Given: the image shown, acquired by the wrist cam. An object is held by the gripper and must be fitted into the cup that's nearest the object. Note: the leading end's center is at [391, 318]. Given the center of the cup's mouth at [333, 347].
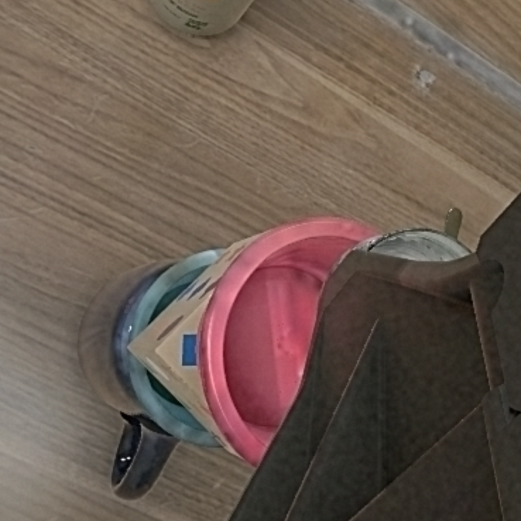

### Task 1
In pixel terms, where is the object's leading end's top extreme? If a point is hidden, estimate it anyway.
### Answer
[392, 235]
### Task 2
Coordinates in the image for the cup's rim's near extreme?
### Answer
[223, 347]
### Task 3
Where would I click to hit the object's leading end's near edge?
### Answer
[313, 316]
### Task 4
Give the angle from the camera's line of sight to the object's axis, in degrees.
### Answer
27°
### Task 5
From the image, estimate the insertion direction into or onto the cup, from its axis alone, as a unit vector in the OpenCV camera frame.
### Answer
[-0.42, 0.19, 0.88]
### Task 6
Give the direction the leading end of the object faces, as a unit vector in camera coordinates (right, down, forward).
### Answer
[-0.41, 0.16, 0.90]
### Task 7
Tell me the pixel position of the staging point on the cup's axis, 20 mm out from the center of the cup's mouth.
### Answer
[365, 349]
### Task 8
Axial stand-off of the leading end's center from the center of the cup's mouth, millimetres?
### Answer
38.4 mm
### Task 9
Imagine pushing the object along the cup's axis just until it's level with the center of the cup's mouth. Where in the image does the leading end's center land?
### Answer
[323, 320]
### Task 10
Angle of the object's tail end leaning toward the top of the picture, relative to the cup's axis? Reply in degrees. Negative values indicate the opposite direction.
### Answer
-2
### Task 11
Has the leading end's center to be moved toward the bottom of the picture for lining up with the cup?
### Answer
yes
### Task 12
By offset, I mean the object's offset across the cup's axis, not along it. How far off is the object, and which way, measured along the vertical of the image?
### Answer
7.1 mm toward the top
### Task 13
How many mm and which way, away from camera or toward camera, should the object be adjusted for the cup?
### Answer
2.8 mm away from the camera.
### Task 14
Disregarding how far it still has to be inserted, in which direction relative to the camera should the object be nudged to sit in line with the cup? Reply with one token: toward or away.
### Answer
away
